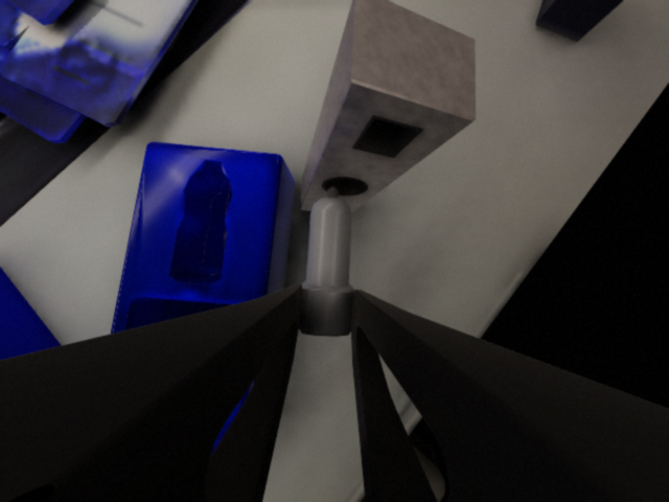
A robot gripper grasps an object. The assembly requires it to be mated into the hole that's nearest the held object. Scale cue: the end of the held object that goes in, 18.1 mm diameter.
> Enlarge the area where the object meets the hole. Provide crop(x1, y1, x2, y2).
crop(230, 130, 470, 370)
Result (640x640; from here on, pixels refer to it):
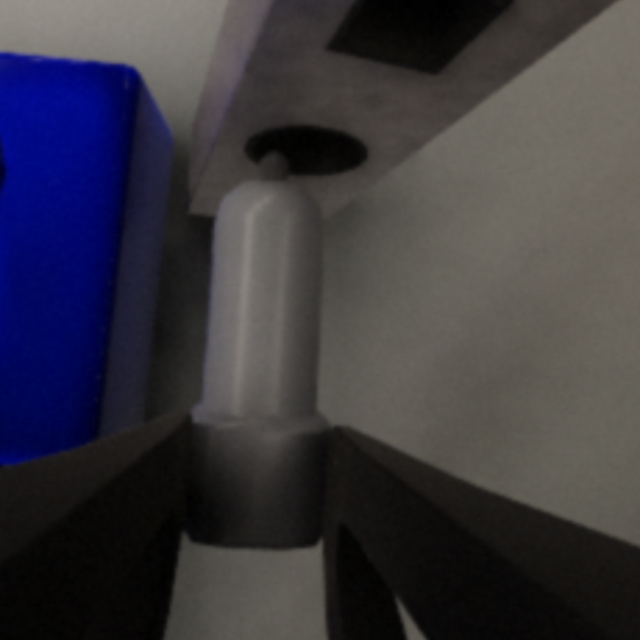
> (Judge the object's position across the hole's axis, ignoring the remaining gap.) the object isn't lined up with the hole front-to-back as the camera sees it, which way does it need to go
back, away from the camera
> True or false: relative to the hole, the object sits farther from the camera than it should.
False
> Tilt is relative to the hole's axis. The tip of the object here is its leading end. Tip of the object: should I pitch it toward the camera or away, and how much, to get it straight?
Away, 5°
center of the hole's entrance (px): (305, 153)
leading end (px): (274, 152)
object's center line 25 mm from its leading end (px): (265, 304)
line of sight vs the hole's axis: 67°
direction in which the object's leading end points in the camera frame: [0.06, -1.00, 0.02]
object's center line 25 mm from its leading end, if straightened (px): (265, 303)
